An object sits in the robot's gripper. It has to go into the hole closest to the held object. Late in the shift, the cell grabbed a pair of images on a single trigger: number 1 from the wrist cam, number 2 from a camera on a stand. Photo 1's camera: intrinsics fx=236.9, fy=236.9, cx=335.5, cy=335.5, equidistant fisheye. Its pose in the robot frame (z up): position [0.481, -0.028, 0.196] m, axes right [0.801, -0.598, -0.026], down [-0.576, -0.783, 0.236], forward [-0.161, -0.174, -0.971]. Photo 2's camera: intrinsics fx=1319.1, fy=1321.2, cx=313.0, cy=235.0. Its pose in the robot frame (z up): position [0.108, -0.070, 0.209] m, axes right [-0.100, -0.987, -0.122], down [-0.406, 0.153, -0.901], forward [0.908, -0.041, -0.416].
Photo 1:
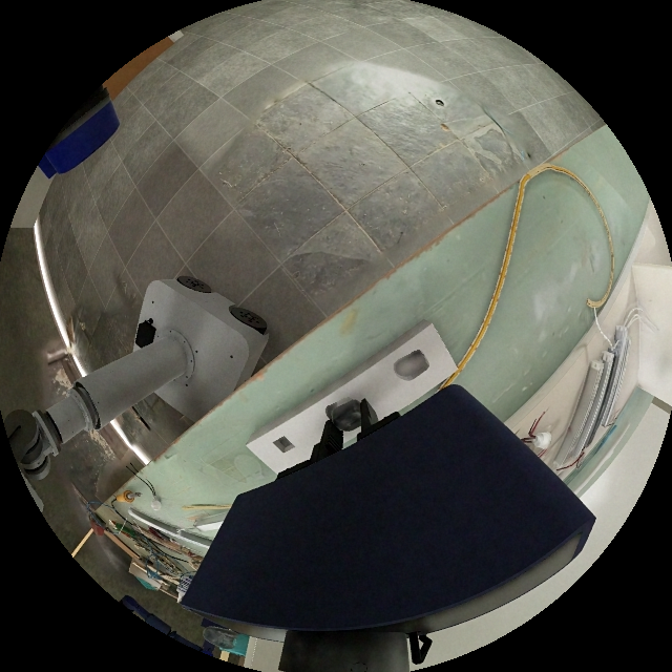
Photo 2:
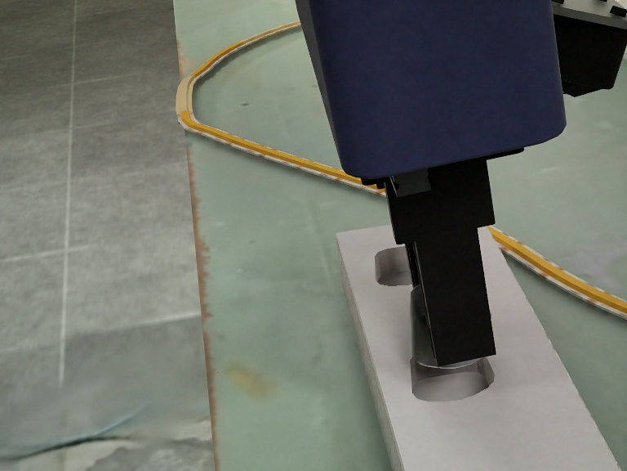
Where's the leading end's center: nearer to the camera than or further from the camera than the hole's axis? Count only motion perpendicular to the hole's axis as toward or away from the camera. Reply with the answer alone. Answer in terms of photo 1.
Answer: Nearer
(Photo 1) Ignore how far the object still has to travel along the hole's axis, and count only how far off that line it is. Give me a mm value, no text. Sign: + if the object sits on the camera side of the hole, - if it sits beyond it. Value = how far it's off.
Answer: 2.9
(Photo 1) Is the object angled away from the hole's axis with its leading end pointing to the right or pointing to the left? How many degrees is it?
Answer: Left, 5.1°
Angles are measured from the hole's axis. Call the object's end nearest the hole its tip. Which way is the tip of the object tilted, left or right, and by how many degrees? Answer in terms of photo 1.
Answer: Left, 5.1 degrees
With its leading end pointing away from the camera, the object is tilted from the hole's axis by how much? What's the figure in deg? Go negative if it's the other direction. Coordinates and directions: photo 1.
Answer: -6.5
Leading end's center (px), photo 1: (348, 410)
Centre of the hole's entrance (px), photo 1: (342, 411)
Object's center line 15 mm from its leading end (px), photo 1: (350, 422)
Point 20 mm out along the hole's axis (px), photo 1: (342, 424)
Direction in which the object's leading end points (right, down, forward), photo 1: [-0.07, -0.34, 0.94]
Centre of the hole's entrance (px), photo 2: (449, 373)
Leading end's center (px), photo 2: (445, 348)
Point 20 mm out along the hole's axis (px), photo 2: (443, 308)
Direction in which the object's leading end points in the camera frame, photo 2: [-0.02, 0.92, 0.40]
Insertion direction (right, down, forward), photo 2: [0.12, 0.90, 0.42]
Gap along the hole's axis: 4.6 mm
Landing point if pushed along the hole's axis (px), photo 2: (446, 362)
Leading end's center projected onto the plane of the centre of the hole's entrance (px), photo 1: (348, 408)
